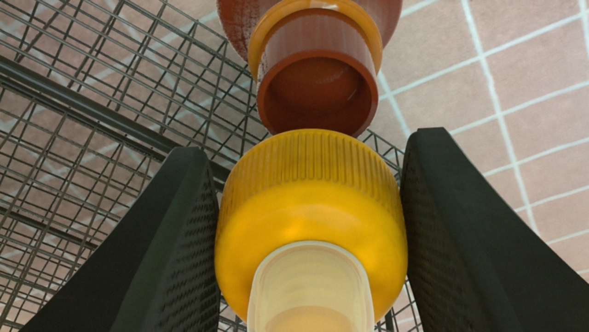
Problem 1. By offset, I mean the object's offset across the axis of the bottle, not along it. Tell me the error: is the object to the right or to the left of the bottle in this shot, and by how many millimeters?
To the left, 2.4 millimeters
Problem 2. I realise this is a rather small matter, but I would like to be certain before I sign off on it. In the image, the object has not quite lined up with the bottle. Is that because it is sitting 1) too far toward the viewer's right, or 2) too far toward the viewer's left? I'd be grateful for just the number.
2
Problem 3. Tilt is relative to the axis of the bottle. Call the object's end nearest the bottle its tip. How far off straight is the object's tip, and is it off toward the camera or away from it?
14°, away from the camera
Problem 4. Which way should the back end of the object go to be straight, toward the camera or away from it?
Away from the camera, by 14°.
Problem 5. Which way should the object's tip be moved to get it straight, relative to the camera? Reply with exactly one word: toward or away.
toward
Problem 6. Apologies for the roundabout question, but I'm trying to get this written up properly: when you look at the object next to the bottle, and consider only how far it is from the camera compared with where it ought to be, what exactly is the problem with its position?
It's too far from the camera
